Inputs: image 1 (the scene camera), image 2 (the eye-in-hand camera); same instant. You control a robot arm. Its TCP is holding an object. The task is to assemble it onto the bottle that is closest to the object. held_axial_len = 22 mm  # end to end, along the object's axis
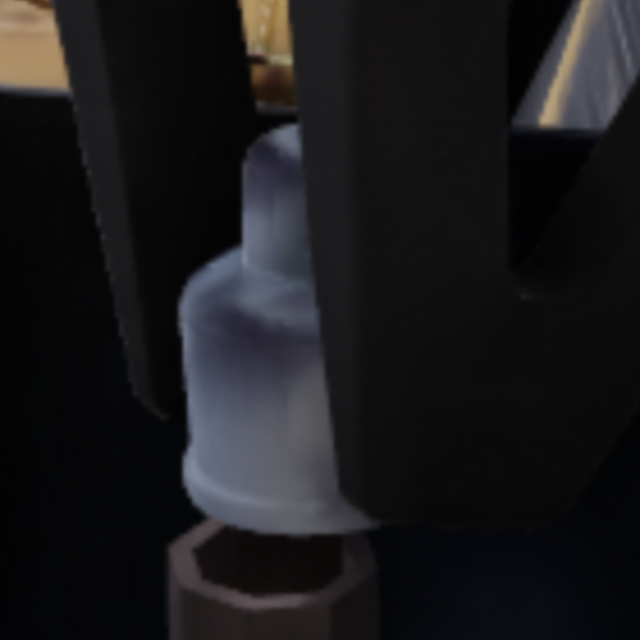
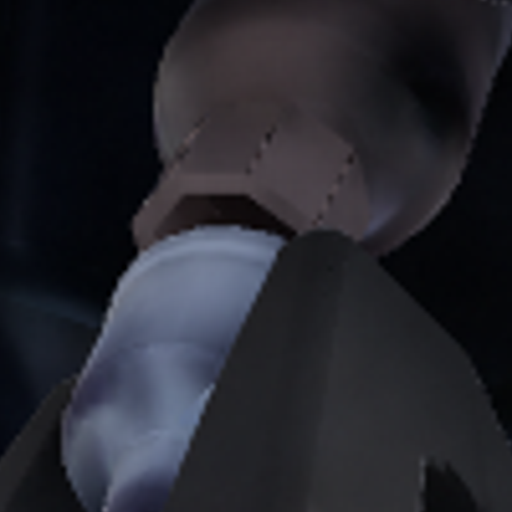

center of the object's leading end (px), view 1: [323, 477]
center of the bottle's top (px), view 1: [272, 558]
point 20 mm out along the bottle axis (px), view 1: [271, 260]
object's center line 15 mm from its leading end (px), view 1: [307, 246]
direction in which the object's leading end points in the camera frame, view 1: [0.09, 0.92, 0.39]
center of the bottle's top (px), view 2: [230, 258]
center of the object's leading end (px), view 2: [250, 346]
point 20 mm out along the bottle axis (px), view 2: [114, 463]
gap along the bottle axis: 4.2 mm
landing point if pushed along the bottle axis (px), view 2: [271, 306]
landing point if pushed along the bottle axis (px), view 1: [323, 537]
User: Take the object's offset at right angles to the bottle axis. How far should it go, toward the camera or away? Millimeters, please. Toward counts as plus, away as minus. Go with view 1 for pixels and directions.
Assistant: +2.5 mm
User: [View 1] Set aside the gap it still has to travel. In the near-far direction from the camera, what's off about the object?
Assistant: It's too far from the camera.
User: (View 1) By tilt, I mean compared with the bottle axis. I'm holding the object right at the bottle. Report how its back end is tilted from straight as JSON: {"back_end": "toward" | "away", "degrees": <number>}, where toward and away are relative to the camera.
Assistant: {"back_end": "away", "degrees": 4}
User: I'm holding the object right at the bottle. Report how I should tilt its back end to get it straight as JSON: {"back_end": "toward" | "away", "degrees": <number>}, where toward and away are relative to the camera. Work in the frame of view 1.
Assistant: {"back_end": "toward", "degrees": 4}
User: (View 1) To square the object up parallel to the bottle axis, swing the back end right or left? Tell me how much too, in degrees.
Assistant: right, 4°
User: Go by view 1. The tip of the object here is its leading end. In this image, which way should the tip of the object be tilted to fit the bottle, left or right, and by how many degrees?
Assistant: Left, 4 degrees
